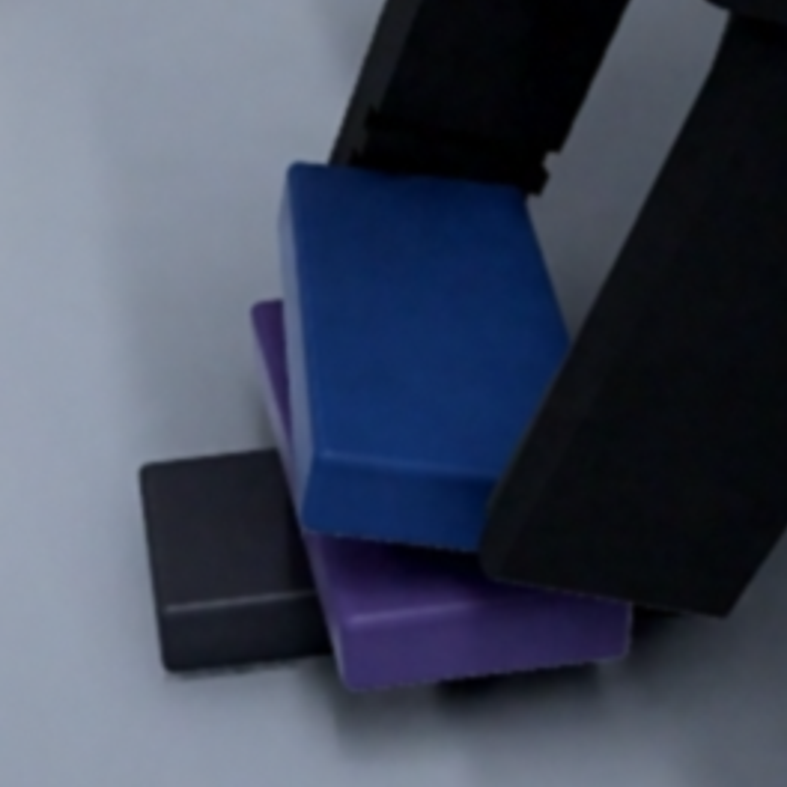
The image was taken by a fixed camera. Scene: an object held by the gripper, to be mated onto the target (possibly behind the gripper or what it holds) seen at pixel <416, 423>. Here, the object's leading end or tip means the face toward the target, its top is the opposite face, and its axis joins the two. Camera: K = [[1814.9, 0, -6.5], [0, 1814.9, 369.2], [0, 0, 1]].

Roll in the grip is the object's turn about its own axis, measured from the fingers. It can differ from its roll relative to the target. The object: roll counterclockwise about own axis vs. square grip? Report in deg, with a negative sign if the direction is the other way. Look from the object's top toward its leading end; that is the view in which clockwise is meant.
-7.5

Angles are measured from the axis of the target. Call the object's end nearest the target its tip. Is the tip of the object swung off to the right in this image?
No.

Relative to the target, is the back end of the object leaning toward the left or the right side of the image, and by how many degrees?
Toward the right side, 12.5 degrees

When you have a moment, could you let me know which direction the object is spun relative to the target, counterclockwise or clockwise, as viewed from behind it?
Clockwise

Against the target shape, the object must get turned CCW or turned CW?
CCW

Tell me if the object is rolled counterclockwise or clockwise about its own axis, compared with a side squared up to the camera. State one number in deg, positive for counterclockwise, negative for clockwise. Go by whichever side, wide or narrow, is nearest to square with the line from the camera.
12.6
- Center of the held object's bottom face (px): (414, 377)
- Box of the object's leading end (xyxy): [274, 227, 598, 572]
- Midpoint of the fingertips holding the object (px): (494, 354)
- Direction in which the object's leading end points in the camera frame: [-0.08, 0.84, 0.54]
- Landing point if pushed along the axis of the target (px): (415, 422)
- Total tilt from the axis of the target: 12.7 degrees
